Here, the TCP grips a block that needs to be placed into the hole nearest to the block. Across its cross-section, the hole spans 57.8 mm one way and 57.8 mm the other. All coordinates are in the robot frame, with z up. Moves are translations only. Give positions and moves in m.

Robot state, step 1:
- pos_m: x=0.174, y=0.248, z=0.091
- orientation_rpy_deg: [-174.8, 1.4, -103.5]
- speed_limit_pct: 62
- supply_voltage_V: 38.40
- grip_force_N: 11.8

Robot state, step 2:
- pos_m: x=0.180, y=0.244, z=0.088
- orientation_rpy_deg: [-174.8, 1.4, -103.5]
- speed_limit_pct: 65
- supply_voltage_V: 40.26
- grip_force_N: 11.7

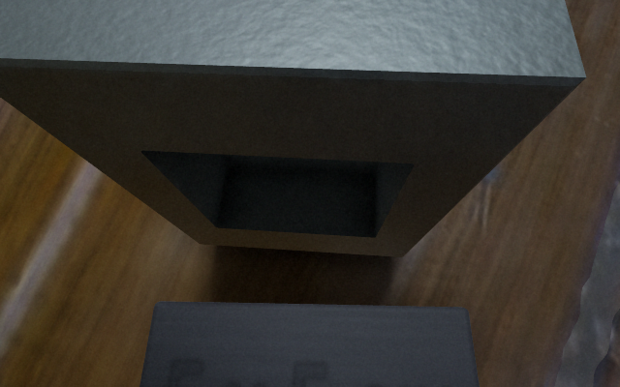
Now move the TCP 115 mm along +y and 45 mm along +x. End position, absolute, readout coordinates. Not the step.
x=0.225, y=0.359, z=0.088

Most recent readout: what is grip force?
11.7 N

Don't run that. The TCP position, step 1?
x=0.174, y=0.248, z=0.091
